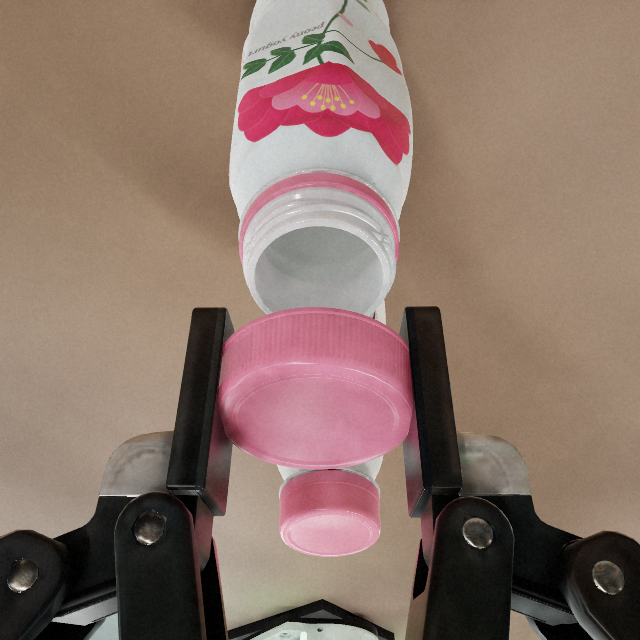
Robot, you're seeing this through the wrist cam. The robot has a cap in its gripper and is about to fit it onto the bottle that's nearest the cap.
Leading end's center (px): (316, 374)
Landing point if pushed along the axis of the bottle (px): (316, 292)

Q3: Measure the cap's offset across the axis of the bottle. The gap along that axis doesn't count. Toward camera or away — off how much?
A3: 3.5 mm away from the camera.

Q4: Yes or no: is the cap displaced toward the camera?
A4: No

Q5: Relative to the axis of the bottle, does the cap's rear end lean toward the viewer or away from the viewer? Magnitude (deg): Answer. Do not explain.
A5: Away, 5°

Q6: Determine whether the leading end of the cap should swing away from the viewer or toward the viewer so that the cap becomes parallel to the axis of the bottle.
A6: Away
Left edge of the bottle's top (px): (245, 280)
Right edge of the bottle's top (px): (392, 281)
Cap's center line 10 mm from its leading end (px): (315, 415)
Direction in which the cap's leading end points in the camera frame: [0.01, -0.74, 0.67]
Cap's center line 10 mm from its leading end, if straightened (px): (315, 413)
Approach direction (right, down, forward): [0.00, -0.68, 0.74]
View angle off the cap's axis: 53°

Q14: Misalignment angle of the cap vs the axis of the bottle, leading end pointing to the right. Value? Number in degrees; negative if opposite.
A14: 0
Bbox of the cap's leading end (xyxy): [216, 306, 415, 427]
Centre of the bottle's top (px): (319, 281)
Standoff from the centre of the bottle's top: 26.7 mm
